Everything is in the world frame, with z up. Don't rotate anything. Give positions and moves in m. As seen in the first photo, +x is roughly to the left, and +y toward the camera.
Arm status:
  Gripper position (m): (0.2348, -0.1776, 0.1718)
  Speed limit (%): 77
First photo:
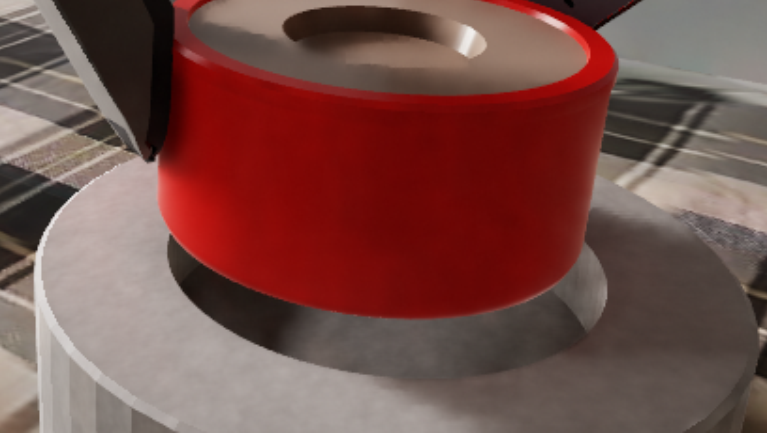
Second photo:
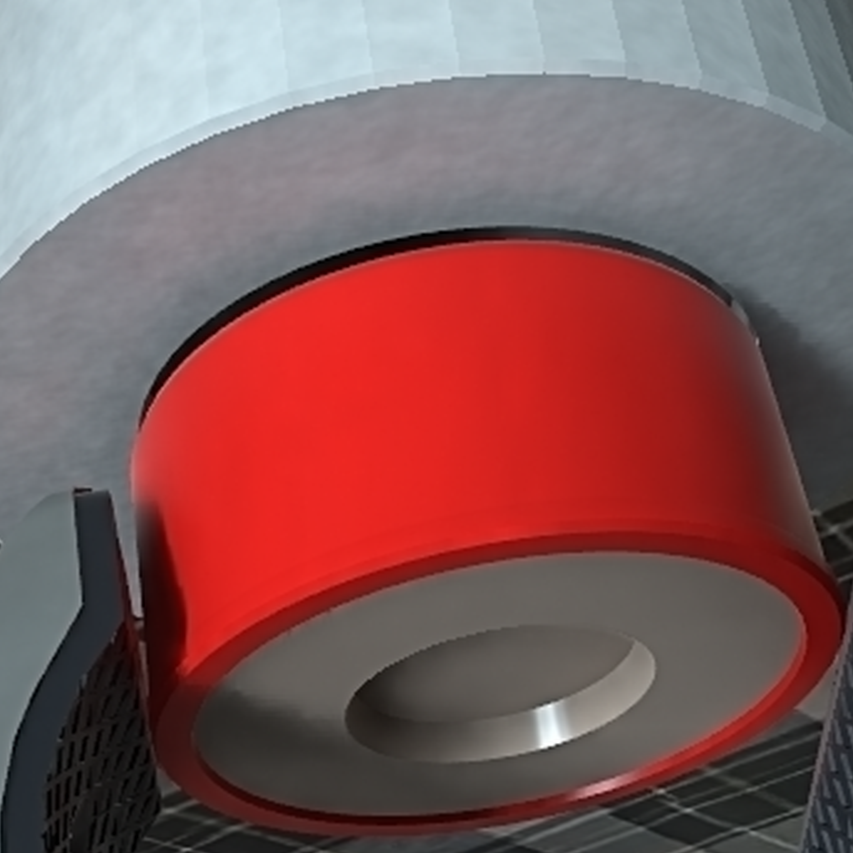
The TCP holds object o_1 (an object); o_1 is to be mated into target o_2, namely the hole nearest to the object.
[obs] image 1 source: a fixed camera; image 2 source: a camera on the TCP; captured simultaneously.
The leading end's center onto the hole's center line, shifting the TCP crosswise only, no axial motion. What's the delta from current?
(-0.0024, 0.0031, 0.0000)
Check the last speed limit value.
77%
